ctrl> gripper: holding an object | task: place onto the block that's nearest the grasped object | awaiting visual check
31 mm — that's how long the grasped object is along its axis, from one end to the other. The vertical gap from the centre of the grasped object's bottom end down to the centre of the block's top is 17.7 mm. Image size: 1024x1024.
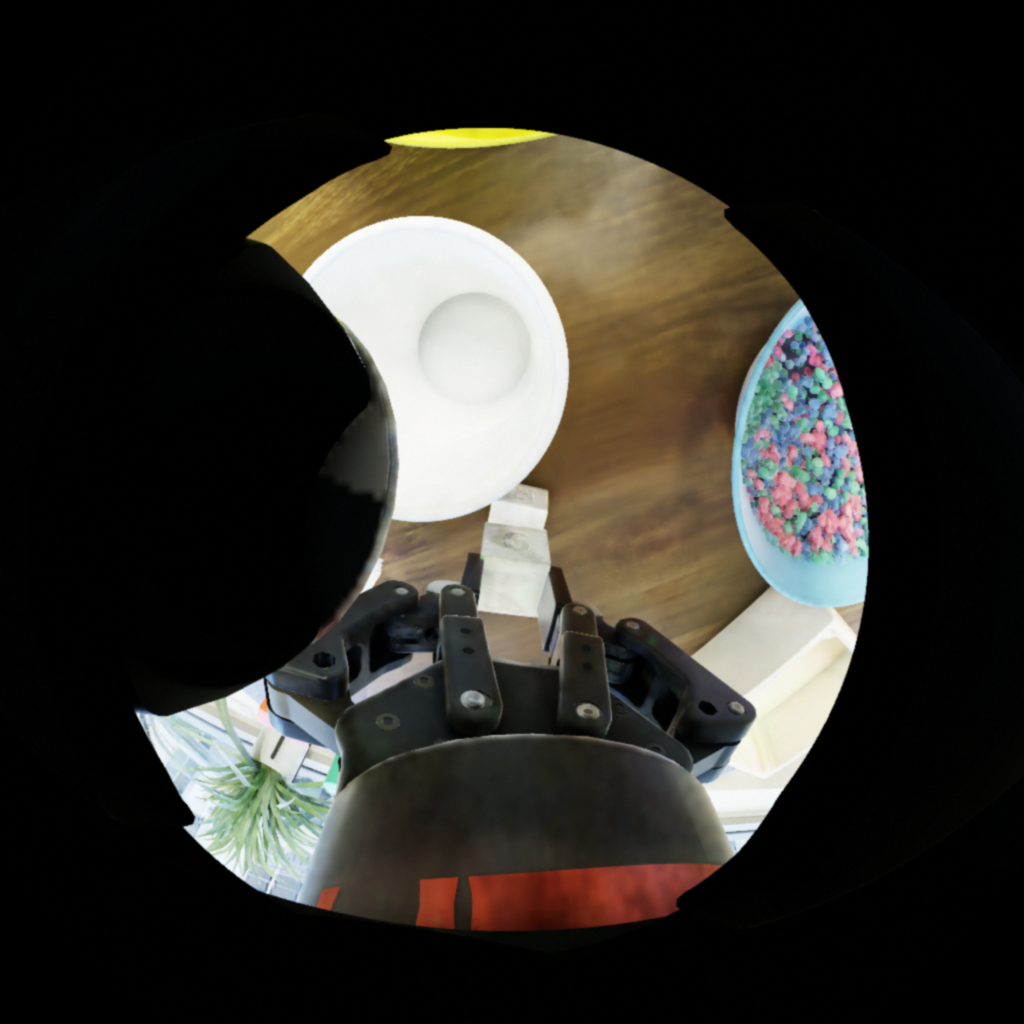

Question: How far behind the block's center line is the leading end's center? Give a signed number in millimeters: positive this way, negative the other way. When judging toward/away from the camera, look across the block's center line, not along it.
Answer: 2.6

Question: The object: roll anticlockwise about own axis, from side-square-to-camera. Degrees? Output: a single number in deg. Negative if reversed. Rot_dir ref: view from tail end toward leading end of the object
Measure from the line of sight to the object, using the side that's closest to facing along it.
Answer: -6
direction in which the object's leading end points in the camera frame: [0.02, -0.43, 0.90]

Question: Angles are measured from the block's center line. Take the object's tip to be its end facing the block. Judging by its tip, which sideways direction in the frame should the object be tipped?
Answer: Right

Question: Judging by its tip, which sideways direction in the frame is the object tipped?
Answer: Left
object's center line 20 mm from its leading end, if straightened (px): (507,574)
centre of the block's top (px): (514,529)
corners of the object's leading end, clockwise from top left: (484,520), (547,528), (536,579), (478,572)
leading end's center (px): (511,551)
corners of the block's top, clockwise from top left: (491,498), (548,511), (536,558), (482,547)

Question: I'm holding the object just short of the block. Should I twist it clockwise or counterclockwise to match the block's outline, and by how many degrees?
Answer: Clockwise, 3 degrees.

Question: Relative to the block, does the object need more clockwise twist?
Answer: Yes.

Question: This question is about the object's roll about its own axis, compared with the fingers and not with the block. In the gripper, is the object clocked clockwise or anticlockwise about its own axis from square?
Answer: anticlockwise
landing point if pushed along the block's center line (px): (514,534)
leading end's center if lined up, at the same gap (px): (511,546)
